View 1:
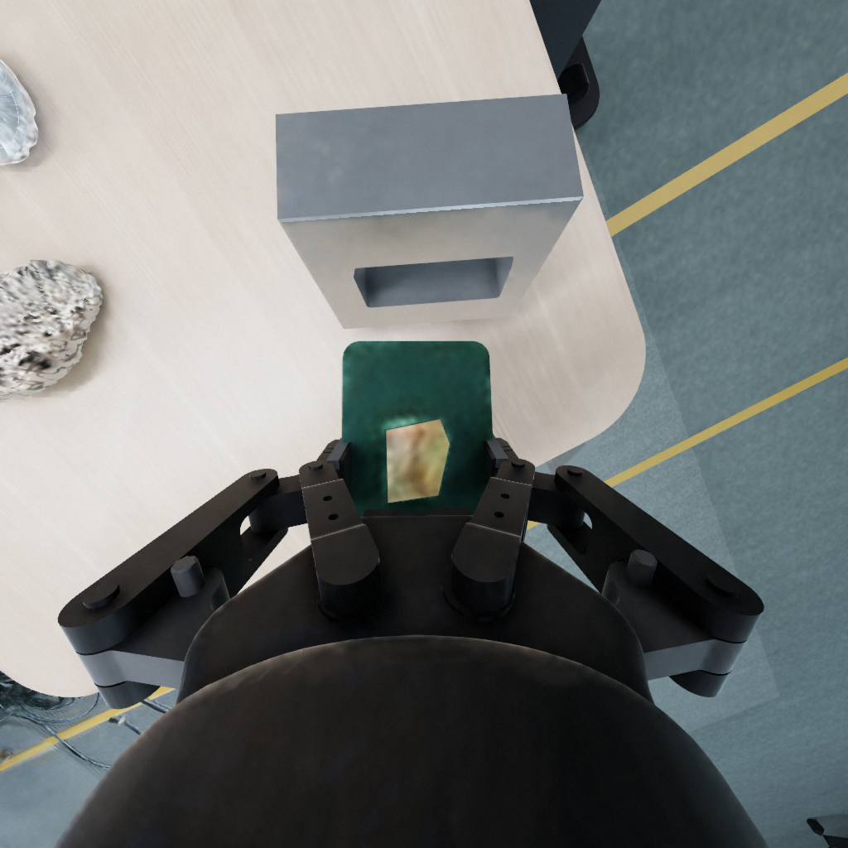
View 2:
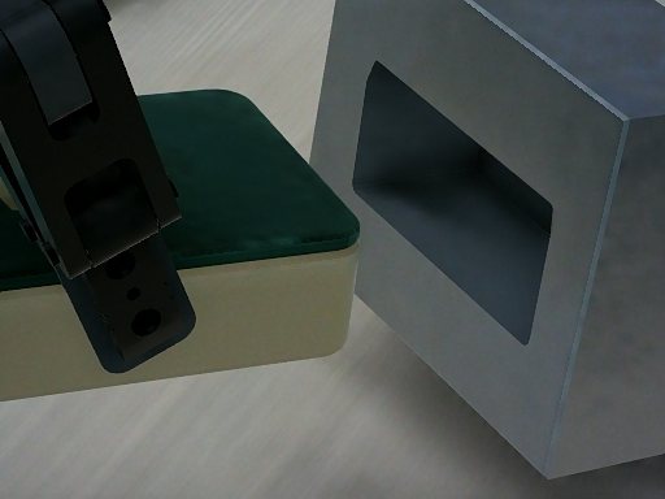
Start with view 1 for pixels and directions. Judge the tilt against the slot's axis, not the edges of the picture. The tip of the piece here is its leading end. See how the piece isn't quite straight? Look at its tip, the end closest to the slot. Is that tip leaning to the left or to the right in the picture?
Right

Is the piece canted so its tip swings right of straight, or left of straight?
Right

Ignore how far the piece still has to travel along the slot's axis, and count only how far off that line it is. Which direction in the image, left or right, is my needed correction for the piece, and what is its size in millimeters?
Right, 11.8 mm

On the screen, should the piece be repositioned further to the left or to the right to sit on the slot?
It should be repositioned further to the right.

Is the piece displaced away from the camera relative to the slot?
Yes

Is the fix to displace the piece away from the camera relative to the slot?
No

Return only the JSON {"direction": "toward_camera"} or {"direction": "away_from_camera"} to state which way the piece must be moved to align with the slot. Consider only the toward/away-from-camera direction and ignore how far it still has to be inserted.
{"direction": "toward_camera"}
